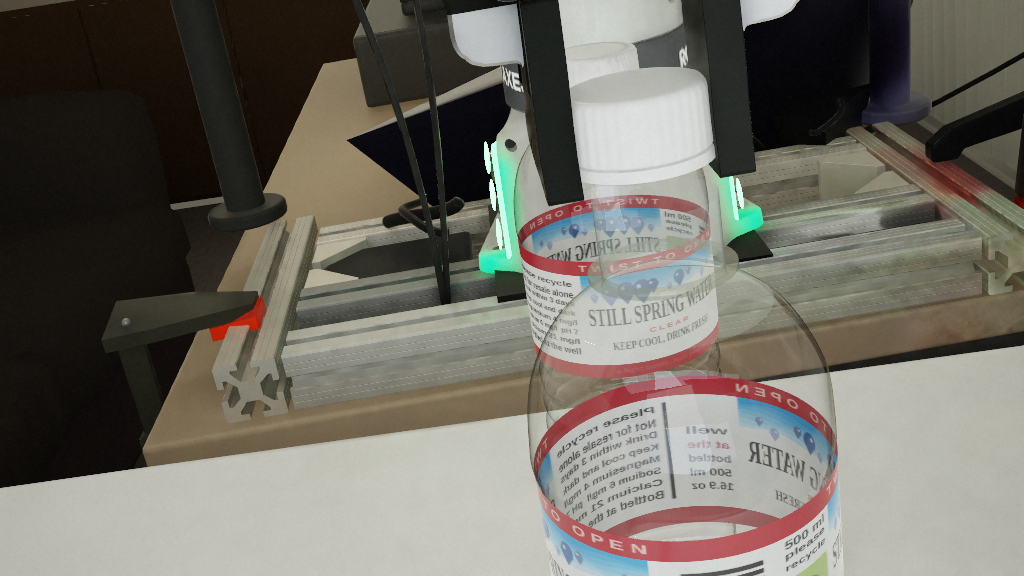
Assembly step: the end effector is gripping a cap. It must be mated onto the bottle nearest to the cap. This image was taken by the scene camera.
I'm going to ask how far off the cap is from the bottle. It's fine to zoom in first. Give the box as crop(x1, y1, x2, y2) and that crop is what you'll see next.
crop(490, 0, 830, 340)
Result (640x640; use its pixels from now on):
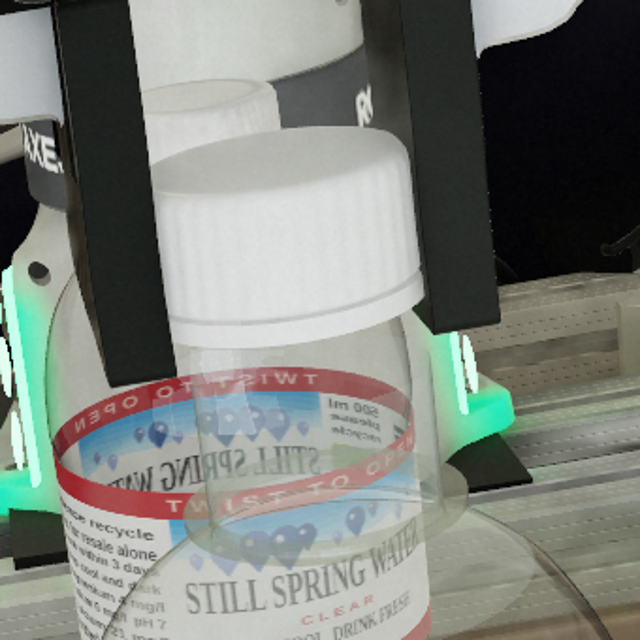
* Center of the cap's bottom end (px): (285,302)
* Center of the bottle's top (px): (323,495)
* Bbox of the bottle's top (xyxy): [183, 445, 467, 552]
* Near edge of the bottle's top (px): (330,551)
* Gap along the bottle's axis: 2.15 cm
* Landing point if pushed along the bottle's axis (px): (306,500)
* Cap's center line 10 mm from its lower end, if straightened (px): (274,205)

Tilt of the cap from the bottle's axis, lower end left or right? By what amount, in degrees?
0°

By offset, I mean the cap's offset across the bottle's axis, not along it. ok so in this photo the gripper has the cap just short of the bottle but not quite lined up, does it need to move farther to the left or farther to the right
farther to the right

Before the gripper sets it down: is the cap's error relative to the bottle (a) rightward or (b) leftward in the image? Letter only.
b

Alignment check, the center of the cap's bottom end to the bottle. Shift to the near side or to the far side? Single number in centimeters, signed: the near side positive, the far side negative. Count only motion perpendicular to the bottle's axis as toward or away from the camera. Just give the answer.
-0.07
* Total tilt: 1°
